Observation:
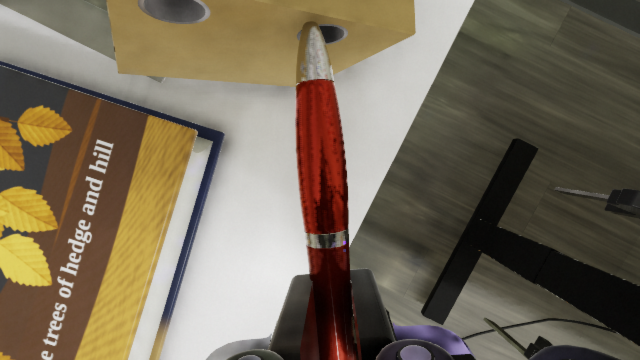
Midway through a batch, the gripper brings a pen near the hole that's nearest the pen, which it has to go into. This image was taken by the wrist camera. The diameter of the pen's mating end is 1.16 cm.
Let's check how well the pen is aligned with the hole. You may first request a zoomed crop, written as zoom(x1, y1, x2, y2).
zoom(150, 0, 380, 230)
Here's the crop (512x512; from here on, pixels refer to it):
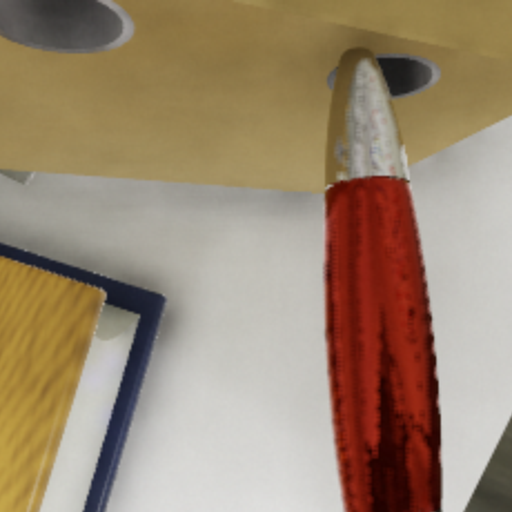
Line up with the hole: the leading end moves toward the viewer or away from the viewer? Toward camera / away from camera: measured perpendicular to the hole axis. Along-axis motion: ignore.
away
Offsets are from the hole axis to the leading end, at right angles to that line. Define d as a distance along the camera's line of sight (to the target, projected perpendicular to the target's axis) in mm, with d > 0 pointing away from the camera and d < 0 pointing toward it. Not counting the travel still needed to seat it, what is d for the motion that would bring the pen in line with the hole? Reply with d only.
9.3
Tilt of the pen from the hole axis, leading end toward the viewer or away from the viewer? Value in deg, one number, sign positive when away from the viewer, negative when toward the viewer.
-1
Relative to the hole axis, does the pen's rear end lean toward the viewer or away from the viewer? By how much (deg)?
1° away
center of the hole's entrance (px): x=383, y=78
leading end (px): x=357, y=53
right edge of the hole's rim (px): x=432, y=75
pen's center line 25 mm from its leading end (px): x=374, y=273
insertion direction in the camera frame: [-0.06, -1.00, -0.06]
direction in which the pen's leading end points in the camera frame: [-0.08, -0.99, -0.08]
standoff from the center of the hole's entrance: 0.6 mm
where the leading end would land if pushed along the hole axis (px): x=356, y=48
